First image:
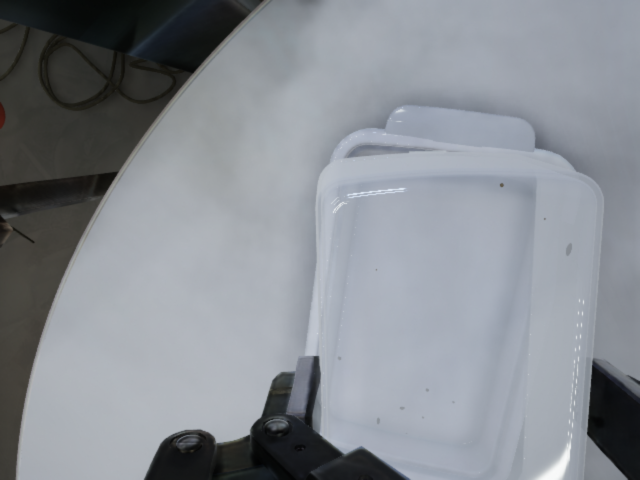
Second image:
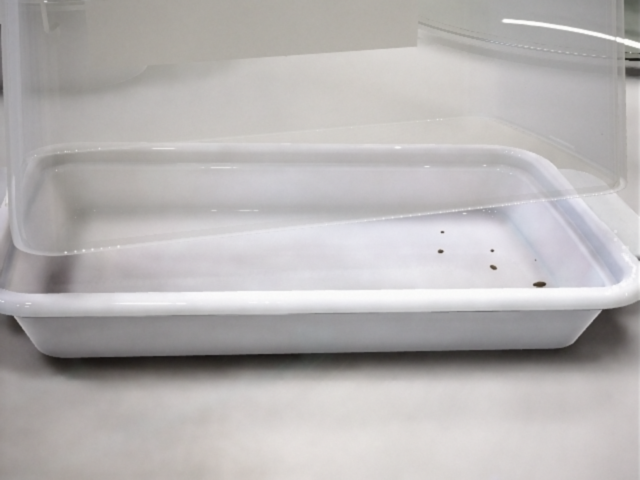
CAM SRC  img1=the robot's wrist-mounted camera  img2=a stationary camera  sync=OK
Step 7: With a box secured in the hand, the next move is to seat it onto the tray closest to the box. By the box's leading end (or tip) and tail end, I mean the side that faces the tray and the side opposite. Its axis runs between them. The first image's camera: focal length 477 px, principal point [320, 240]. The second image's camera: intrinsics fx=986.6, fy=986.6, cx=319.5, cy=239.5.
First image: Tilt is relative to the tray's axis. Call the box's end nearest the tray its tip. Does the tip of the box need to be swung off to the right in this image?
Yes.

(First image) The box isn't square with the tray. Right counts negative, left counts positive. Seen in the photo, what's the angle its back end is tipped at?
-7°

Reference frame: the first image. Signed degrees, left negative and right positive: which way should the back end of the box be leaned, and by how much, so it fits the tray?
-7°

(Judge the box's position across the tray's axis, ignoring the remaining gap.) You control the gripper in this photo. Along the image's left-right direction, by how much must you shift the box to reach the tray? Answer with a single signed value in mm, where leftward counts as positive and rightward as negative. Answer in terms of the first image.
+0.8 mm

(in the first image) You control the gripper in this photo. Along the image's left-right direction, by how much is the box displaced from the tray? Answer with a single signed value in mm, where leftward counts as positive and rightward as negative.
-0.8 mm

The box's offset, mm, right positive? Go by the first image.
0.8 mm

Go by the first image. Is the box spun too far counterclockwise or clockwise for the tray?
Counterclockwise

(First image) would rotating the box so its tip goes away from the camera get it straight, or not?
no
